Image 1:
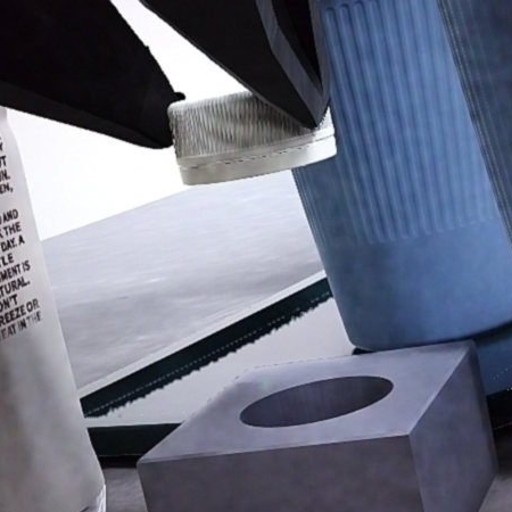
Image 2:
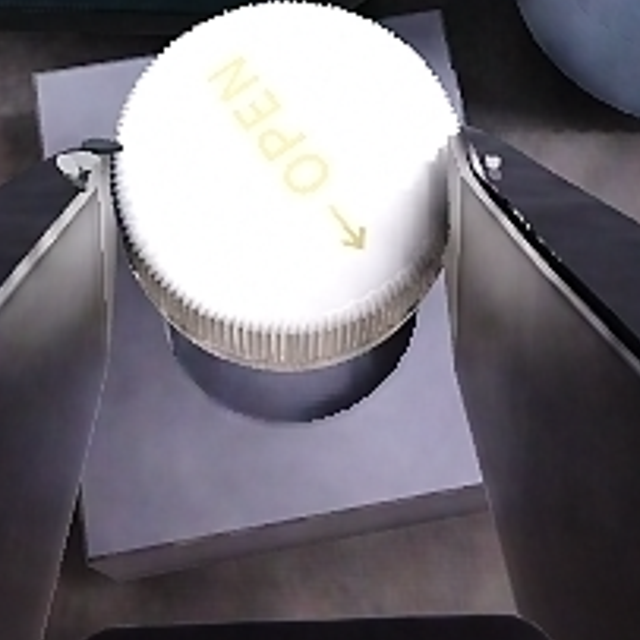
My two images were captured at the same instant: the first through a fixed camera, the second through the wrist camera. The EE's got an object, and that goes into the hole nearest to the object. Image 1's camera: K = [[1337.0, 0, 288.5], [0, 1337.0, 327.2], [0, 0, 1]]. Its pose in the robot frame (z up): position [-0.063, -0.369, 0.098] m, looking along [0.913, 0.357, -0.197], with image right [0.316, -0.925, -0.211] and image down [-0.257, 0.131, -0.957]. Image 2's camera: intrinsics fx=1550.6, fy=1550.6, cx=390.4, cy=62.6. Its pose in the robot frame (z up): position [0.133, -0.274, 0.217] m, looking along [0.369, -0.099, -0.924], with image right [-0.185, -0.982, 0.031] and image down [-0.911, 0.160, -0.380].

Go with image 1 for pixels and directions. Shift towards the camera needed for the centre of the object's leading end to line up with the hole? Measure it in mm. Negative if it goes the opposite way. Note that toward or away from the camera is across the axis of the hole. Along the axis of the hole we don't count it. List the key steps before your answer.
Image 1: leading end at (259, 168), hole at (316, 400)
Image 2: leading end at (289, 210), hole at (290, 292)
Let g be the gap along the axis, d the offset away from image 1's camera, and s the offset to the right in image 1
s ≈ -1.0 mm
In image 1 it looks 45.3 mm out along the axis: 0.97 g + 0.25 d = 45.3
In image 2 it looks 7.4 mm out along the axis: 0.24 g + 0.89 d + 0.39 s = 7.4
Solving: g = 47.8 mm, d = -4.1 mm
Answer: -4.1
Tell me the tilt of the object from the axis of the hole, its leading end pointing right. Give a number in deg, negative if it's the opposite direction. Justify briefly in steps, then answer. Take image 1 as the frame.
Leading end at (259, 168)
10 mm back along its center line: (249, 116)
If it were straight, that would be at (248, 116)
The difference has a component of 1.0 px right
At about 5.3 px/mm, that's 1.0 / 5.3 = 0.2 mm
Its back end leans asin(0.2 / 10) = 1° that way, so its leading end points left
Answer: -1
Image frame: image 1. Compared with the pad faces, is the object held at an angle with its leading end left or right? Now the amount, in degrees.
0°
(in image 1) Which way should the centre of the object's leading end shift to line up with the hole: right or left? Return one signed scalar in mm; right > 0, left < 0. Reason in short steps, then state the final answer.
Leading end at (259, 168), hole at (316, 400)
Gap along the axis ≈ 48.0 mm
Pushed straight in, it lands at (312, 407)
Its miss has a component of 5.2 px left
Scale that way ≈ 5.03 px/mm
Offset = 5.2 / 5.03 = 1.0 mm
Answer: 1.0
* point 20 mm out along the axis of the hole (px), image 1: (295, 304)
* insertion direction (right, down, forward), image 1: [0.21, 0.96, 0.20]
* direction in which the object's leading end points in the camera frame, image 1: [0.19, 0.96, 0.21]
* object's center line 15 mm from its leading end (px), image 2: (288, 158)
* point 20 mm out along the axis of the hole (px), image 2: (285, 248)
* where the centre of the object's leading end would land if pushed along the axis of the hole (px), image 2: (301, 326)
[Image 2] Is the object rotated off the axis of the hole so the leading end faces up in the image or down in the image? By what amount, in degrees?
0°
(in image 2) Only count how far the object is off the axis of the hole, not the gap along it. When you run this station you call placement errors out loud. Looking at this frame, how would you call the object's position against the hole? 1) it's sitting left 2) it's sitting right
2
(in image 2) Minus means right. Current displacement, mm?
-1.4 mm
